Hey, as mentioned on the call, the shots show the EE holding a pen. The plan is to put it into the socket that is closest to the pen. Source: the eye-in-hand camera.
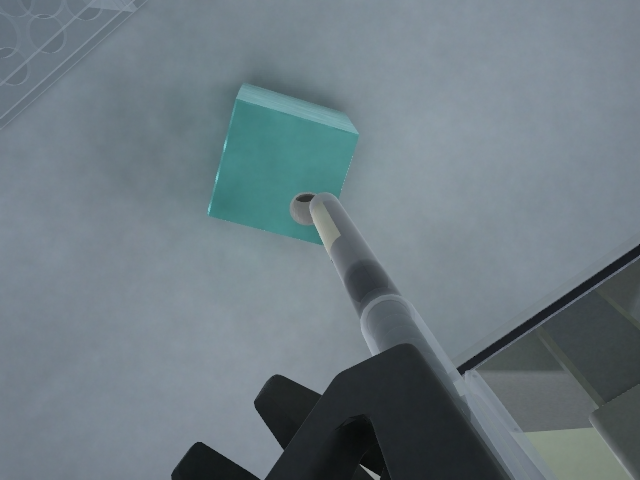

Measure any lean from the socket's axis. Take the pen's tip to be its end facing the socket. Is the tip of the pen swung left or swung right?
It's swung left.
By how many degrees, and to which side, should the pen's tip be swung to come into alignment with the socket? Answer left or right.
5 degrees, right
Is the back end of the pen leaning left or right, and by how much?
Right, 5°
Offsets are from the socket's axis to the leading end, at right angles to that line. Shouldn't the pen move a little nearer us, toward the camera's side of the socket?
No
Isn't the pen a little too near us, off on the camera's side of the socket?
Yes
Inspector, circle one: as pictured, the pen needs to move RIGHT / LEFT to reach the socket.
Left
